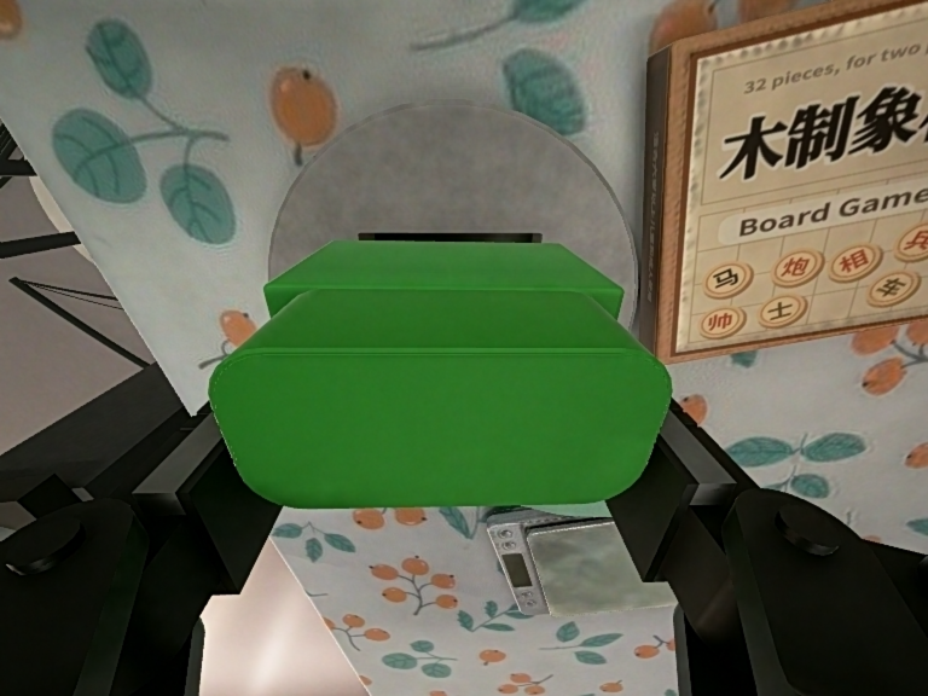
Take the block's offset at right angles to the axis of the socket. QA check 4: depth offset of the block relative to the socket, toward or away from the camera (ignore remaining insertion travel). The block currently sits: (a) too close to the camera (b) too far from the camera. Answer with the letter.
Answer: a
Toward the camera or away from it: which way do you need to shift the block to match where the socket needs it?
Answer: Away
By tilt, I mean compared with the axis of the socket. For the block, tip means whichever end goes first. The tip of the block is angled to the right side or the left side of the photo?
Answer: It is angled to the left side.
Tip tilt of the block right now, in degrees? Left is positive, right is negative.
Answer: +4°
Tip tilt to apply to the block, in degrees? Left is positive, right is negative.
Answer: -4°
